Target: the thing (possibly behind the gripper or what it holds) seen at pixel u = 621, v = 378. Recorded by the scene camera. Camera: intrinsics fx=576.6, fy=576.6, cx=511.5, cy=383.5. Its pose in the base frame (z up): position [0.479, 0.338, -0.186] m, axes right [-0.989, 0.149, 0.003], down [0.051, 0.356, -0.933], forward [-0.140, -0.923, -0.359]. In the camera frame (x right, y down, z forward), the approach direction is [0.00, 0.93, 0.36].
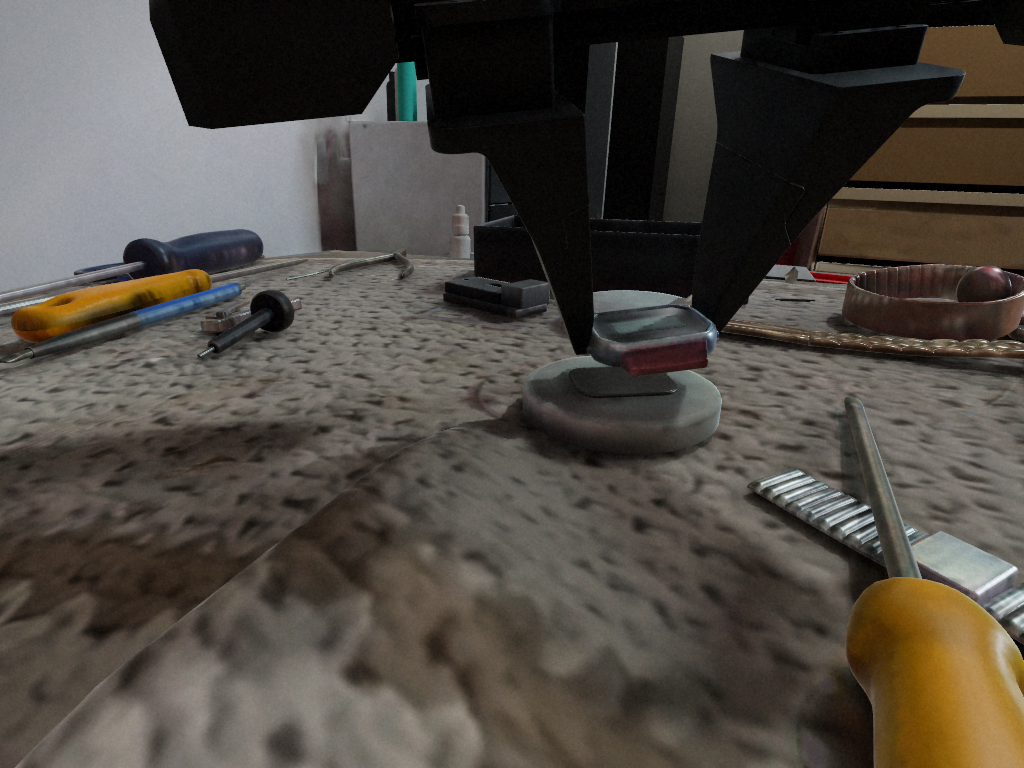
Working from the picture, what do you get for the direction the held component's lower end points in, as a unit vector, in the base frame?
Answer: [-0.10, -0.07, -0.99]

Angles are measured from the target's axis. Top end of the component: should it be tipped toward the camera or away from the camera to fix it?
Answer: away

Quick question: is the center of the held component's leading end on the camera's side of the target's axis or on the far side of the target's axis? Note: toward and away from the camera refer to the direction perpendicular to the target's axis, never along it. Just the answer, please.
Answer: Far side

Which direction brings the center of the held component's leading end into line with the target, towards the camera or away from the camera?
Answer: Towards

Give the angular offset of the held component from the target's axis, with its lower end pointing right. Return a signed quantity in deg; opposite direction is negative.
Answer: 4

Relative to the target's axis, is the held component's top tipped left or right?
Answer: Left

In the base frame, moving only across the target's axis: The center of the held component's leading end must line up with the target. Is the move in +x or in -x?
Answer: +x

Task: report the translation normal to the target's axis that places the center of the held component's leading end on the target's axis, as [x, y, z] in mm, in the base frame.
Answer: [7.5, 1.5, 0.0]
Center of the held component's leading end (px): x=646, y=346
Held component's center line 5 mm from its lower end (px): x=647, y=330
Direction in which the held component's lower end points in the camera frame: [0.08, 0.90, 0.43]
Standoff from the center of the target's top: 9.1 mm
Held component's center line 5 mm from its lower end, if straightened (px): x=648, y=329
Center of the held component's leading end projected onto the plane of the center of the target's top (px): x=644, y=375
